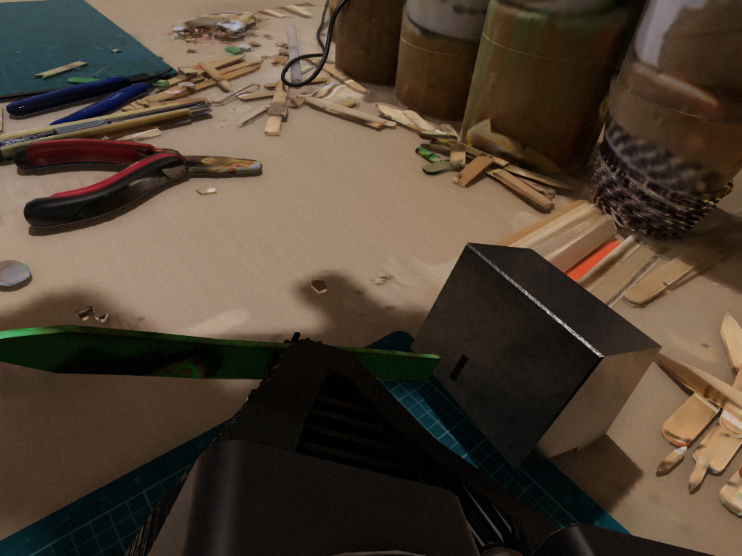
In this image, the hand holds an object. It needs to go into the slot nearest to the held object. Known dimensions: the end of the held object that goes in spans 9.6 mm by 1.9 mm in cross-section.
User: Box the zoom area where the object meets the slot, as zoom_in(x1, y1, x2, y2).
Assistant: zoom_in(320, 280, 510, 470)
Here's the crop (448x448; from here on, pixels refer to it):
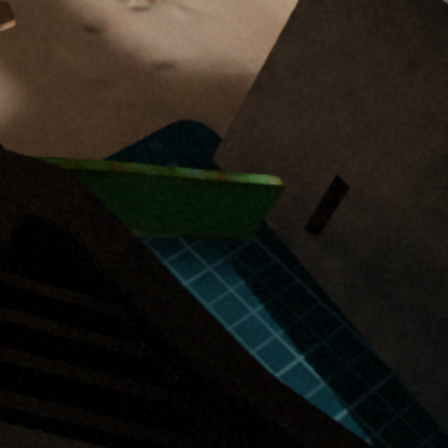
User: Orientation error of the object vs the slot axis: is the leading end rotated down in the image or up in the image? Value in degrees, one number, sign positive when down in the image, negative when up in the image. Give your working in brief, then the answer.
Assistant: Leading end at (266, 208)
20 mm back along its center line: (153, 202)
If it were straight, that would be at (148, 225)
The difference has a component of 21.3 px up in the image
At about 8.69 px/mm, that's 21.3 / 8.69 = 2.5 mm
Its tail end leans asin(2.5 / 20) = 7° that way, so its leading end points down in the image
Answer: 7
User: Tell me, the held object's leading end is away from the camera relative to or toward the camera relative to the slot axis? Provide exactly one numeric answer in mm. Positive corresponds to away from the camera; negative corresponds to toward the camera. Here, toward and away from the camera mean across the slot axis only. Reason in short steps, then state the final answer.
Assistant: Leading end at (266, 208), slot at (326, 208)
Gap along the axis ≈ 16.5 mm
Pushed straight in, it lands at (349, 197)
Its miss has a component of 25.1 px toward the camera
Scale that way ≈ 5.56 px/mm
Offset = 25.1 / 5.56 = 4.5 mm
Answer: -4.5
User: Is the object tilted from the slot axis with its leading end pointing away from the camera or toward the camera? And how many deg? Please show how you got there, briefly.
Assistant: If it were straight, the object would be seen about 44° from end-on
It's seen about 41° from end-on
Its tail end leans 44 - 41 = 3° toward the camera, so its leading end points away from the camera
Answer: 3 degrees away
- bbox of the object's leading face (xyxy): [244, 176, 289, 241]
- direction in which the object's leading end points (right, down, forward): [0.74, 0.15, 0.65]
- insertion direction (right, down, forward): [0.77, 0.02, 0.64]
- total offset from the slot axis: 4.6 mm
